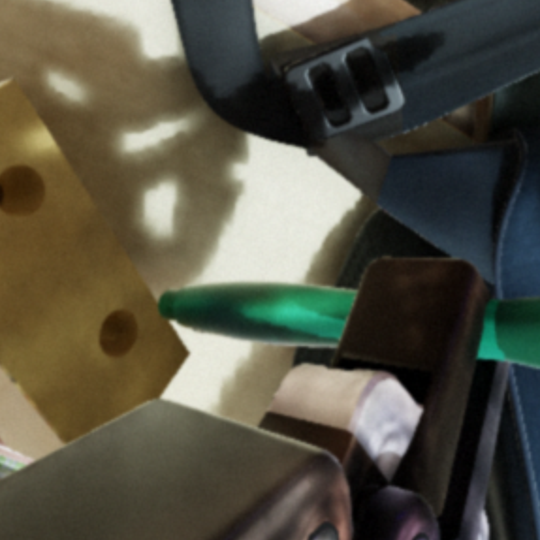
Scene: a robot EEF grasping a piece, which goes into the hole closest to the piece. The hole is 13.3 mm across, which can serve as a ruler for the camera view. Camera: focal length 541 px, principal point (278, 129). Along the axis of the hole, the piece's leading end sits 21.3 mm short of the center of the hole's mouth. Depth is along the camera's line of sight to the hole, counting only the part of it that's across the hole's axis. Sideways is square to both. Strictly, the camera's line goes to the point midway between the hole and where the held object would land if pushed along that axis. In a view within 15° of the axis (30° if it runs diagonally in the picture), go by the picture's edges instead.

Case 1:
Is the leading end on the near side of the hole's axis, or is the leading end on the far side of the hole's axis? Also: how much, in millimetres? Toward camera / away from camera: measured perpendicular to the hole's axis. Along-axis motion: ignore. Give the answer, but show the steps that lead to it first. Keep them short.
Leading end at (167, 304), hole at (119, 333)
Gap along the axis ≈ 21.3 mm
Pushed straight in, it lands at (116, 299)
Its miss has a component of 9.3 px to the near side
Scale that way ≈ 2.8 px/mm
Offset = 9.3 / 2.8 = 3.3 mm
Final answer: 3.3 mm to the near side
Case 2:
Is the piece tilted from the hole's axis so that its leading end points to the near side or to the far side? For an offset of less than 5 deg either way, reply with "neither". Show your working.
If it were straight, the piece would be seen about 43° from end-on
It's seen about 40° from end-on
Its tail end leans 43 - 40 = 3° to the near side, so its leading end points to the far side
Final answer: neither
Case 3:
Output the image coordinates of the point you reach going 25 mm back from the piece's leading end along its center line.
(235, 309)
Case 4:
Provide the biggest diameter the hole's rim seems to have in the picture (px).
51
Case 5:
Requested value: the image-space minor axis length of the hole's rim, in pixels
37
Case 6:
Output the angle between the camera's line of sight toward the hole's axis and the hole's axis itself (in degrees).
39
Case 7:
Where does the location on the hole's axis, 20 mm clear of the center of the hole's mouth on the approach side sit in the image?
(167, 340)
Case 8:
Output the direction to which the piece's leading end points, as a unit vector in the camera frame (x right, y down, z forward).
[-0.77, 0.15, 0.62]
